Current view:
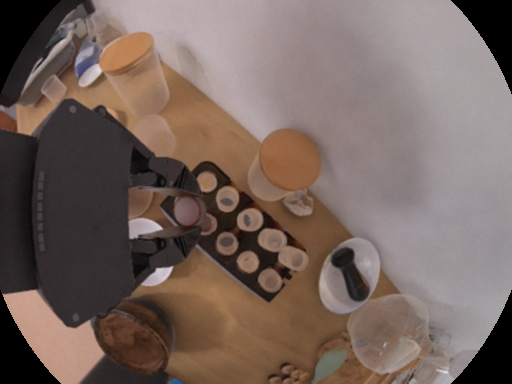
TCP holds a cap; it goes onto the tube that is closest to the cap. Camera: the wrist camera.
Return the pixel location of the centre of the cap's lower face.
(192, 210)
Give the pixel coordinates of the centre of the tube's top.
(203, 223)
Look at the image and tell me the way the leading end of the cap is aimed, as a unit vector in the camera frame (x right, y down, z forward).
[0.08, 0.06, 0.99]
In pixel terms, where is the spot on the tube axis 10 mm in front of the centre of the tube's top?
(202, 223)
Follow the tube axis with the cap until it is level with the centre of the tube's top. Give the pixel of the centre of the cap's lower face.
(197, 212)
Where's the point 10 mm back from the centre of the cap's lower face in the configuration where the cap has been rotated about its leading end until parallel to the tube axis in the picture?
(191, 210)
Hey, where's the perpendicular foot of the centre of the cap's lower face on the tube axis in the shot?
(199, 223)
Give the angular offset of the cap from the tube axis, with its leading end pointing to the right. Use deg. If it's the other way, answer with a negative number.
14.6
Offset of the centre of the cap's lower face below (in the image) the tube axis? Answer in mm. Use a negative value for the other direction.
-13
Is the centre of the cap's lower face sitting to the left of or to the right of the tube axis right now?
left
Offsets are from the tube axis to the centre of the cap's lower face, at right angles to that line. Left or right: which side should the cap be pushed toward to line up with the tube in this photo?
right
